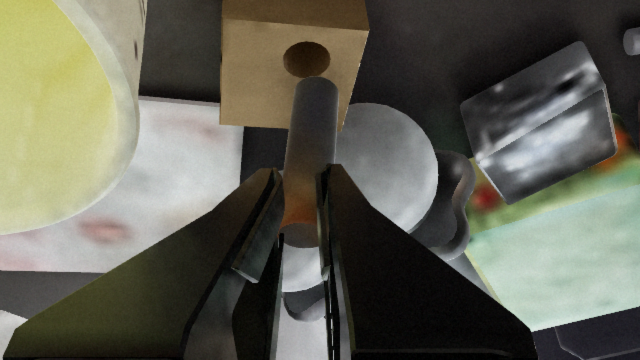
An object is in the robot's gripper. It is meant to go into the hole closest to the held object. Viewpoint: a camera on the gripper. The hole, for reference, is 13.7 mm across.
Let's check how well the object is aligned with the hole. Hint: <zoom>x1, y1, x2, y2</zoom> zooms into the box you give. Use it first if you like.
<zoom>160, 0, 450, 290</zoom>
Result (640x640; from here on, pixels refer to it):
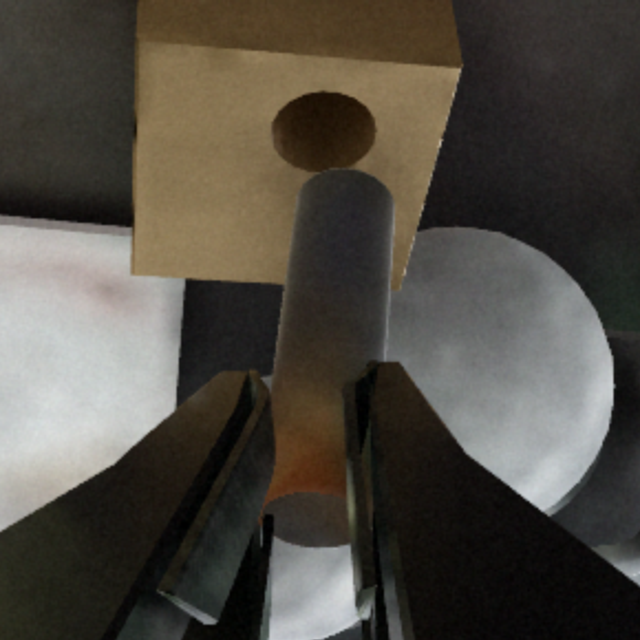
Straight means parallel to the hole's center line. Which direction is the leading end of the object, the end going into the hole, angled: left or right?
right
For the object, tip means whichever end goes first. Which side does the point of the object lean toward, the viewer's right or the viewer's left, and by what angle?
The viewer's right, 7°
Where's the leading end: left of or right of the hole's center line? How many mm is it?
2 mm right
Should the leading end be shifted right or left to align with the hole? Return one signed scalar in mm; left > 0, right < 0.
2
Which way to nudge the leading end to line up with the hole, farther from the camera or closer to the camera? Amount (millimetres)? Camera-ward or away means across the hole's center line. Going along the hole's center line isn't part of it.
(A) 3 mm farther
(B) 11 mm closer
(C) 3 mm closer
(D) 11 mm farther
C
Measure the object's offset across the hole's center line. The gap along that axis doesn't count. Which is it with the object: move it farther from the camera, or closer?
Move it closer to the camera, 3 mm.
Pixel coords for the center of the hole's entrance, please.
[323, 133]
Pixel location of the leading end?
[345, 202]
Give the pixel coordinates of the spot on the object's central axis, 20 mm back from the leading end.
[334, 320]
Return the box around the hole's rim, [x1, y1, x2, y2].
[270, 91, 376, 172]
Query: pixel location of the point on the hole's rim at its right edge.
[376, 129]
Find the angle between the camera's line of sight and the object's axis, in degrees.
44
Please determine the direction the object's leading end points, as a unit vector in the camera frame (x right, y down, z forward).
[0.07, -0.80, 0.60]
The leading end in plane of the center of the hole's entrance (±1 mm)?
no
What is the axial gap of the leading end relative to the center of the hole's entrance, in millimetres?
10
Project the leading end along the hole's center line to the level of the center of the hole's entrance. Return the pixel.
[341, 151]
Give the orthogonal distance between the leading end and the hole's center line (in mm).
4
